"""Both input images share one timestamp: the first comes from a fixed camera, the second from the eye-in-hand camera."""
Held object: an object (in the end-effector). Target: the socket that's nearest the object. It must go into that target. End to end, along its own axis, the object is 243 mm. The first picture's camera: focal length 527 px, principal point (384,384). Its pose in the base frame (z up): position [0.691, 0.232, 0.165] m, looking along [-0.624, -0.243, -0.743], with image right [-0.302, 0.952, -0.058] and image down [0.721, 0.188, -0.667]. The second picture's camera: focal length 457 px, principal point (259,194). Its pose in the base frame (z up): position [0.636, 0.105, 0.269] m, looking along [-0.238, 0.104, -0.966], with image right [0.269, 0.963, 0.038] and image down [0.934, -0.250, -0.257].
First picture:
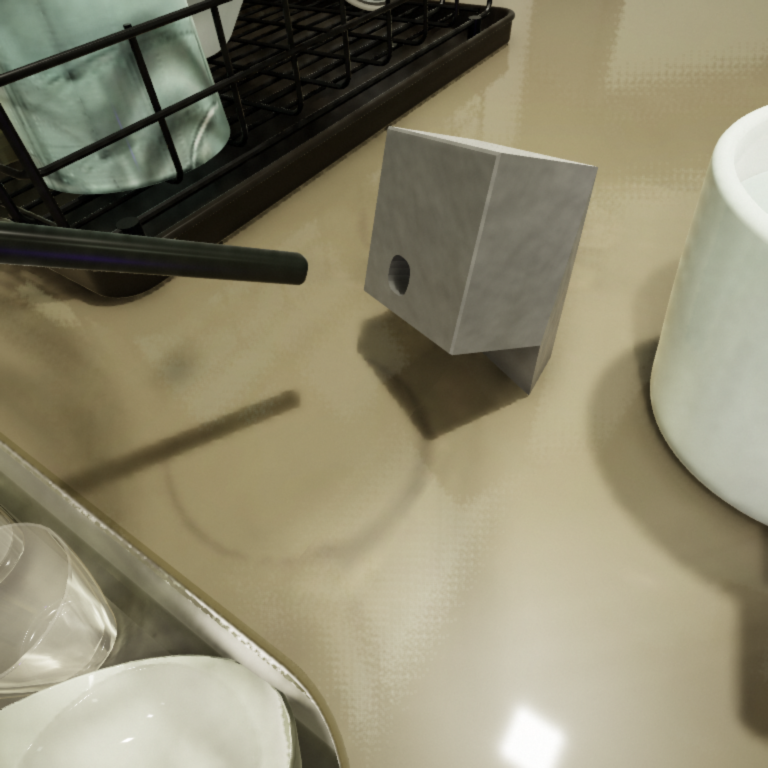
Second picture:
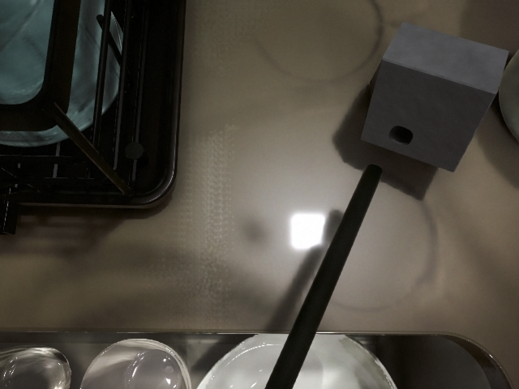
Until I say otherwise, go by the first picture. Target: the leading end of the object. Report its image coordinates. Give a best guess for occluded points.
(303,269)
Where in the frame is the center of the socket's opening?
(398,275)
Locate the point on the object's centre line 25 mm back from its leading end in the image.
(202,260)
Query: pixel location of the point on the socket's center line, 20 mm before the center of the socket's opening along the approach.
(332,276)
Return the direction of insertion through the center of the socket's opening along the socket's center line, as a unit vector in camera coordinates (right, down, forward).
[0.85, -0.11, 0.51]
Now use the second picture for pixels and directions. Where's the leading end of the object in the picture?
(374,169)
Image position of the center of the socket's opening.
(400,135)
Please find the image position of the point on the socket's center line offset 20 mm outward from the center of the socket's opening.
(387,164)
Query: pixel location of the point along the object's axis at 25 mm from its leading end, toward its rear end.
(357,208)
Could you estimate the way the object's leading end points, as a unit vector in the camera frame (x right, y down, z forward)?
[0.42, -0.64, 0.64]
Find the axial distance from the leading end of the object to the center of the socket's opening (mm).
26.2 mm
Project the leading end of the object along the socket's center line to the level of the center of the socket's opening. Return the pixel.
(392,131)
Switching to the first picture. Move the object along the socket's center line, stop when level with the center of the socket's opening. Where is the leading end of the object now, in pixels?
(391,269)
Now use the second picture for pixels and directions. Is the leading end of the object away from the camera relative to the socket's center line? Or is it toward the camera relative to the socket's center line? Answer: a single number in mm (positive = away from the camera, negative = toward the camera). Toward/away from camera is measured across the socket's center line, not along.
-0.2
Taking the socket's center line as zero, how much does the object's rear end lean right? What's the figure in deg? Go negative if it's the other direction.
1
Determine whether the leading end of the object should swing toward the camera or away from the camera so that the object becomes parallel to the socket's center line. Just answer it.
toward
